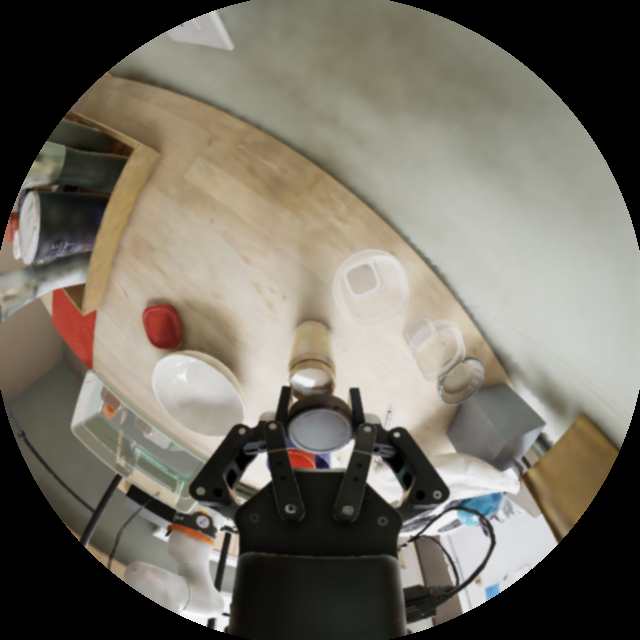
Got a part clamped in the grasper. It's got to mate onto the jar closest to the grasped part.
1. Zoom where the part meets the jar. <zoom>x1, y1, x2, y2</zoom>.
<zoom>240, 340, 370, 470</zoom>
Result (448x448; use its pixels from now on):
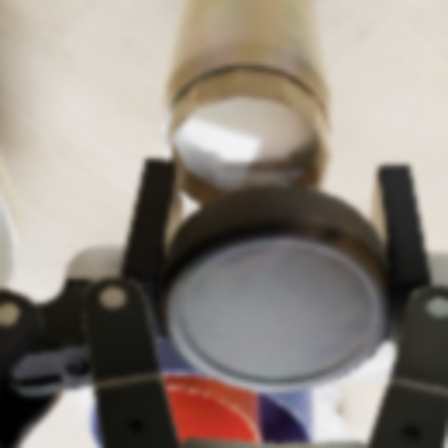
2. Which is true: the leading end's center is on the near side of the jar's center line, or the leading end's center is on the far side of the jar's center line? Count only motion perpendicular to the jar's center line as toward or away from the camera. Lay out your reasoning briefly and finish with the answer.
Leading end at x=276, y=273, jar at x=246, y=163
Gap along the axis ≈ 36.4 mm
Pushed straight on, it lands at x=273, y=172
Its miss has a component of 9.4 px to the far side
Scale that way ≈ 3.1 px/mm
Offset = 9.4 / 3.1 = 3.0 mm
Answer: far side
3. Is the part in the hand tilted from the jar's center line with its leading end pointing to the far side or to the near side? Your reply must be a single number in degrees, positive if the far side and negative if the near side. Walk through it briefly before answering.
Leading end at x=276, y=273
10 mm back along its center line: x=277, y=302
If it were straight, that would be at x=276, y=307
The difference has a component of 4.3 px to the near side
At about 3.18 px/mm, that's 4.3 / 3.18 = 1.4 mm
Its back end leans asin(1.4 / 10) = 8° that way, so its leading end points to the far side
Answer: 8
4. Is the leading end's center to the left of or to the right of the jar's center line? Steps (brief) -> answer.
Leading end at x=276, y=273, jar at x=246, y=163
Gap along the axis ≈ 36.4 mm
Pushed straight on, it lands at x=273, y=172
Its miss has a component of 27.5 px right
Scale that way ≈ 3.97 px/mm
Offset = 27.5 / 3.97 = 6.9 mm
Answer: right
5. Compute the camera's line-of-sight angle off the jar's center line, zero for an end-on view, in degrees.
37 degrees
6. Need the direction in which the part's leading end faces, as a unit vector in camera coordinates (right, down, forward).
[-0.03, -0.21, 0.98]
